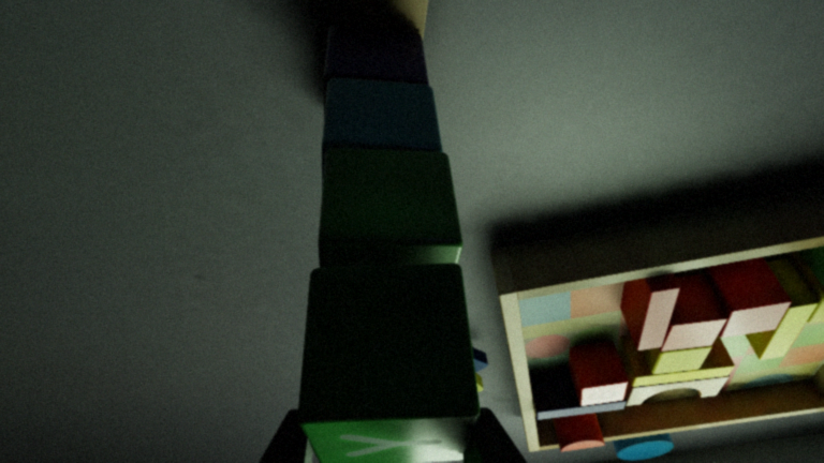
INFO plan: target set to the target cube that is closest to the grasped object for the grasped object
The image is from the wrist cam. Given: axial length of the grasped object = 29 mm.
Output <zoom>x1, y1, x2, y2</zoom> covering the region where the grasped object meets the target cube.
<zoom>250, 80, 590, 420</zoom>
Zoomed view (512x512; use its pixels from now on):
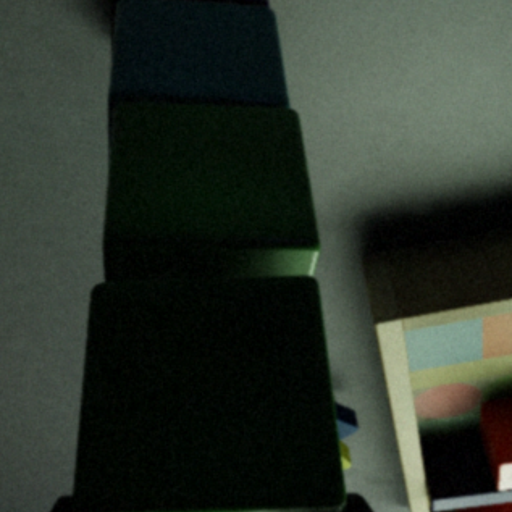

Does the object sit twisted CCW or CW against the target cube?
It sits twisted 5° CCW.

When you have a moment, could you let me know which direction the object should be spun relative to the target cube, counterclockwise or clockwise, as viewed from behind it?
Clockwise

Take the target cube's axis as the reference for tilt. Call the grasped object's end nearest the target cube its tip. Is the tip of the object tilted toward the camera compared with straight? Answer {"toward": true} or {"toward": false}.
{"toward": true}

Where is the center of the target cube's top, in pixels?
(207, 309)

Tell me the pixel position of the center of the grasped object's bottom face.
(208, 333)

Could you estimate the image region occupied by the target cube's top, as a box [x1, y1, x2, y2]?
[100, 241, 324, 364]

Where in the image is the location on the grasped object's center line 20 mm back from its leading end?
(211, 472)

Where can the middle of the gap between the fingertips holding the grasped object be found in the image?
(221, 504)

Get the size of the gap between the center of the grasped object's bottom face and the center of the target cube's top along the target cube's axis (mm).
3.9 mm

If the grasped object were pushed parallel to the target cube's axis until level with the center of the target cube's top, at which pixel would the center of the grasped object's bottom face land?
(207, 311)
